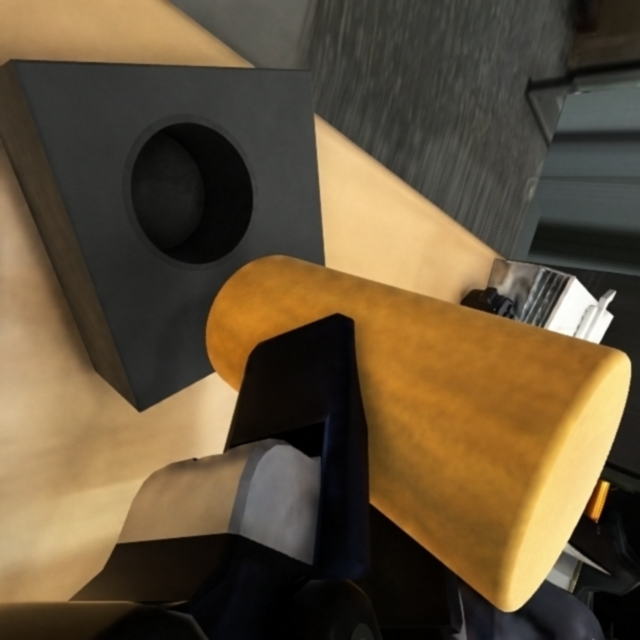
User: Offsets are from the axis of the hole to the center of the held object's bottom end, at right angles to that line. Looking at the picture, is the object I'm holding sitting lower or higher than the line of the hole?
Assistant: lower
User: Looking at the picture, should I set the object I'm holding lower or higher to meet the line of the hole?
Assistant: higher
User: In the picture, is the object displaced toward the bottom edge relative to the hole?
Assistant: Yes
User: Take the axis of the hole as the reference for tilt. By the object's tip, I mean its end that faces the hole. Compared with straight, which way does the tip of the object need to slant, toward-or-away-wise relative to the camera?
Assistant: Toward the camera
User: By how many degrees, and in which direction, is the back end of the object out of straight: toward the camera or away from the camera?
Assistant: 6°, toward the camera
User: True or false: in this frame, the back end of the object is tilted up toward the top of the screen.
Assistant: False
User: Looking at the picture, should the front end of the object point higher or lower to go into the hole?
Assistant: lower
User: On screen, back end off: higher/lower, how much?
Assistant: Lower, 3°
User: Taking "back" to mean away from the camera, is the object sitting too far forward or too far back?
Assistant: too far back
